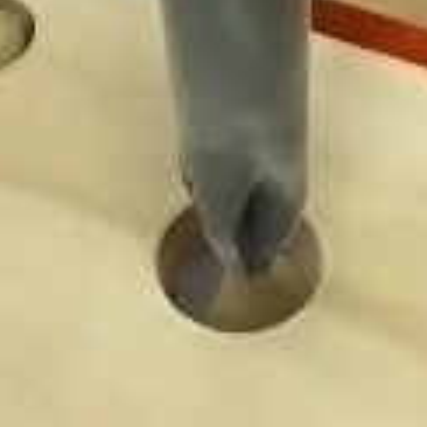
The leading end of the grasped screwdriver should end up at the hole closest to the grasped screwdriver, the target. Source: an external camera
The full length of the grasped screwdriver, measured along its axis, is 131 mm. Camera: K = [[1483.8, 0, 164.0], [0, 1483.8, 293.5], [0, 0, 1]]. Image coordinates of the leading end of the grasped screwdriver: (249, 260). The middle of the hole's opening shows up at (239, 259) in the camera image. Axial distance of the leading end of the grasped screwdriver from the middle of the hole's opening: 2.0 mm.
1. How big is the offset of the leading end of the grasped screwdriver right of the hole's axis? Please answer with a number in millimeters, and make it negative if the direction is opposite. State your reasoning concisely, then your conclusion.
Bottom at (249, 260), hole at (239, 259)
Gap along the axis ≈ 2.0 mm
Pushed straight in, it lands at (249, 272)
Its miss has a component of 9.6 px right
Scale that way ≈ 11.21 px/mm
Offset = 9.6 / 11.21 = 0.9 mm
Answer: 0.9
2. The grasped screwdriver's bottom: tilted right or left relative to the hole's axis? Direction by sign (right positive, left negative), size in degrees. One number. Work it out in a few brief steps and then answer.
Bottom at (249, 260)
30 mm back along its center line: (237, 41)
If it were straight, that would be at (241, 37)
The difference has a component of 4.7 px left
At about 14.21 px/mm, that's 4.7 / 14.21 = 0.3 mm
Its top leans asin(0.3 / 30) = 1° that way, so its bottom points right
Answer: 1
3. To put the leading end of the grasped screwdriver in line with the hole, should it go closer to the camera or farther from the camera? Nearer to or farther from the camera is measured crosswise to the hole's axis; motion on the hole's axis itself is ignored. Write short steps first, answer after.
Bottom at (249, 260), hole at (239, 259)
Gap along the axis ≈ 2.0 mm
Pushed straight in, it lands at (249, 272)
Its miss has a component of 13.3 px closer to the camera
Scale that way ≈ 9.55 px/mm
Offset = 13.3 / 9.55 = 1.4 mm
Answer: Farther
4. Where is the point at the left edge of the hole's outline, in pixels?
(157, 263)
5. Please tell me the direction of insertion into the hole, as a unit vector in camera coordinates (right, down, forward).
[0.07, 0.51, 0.86]
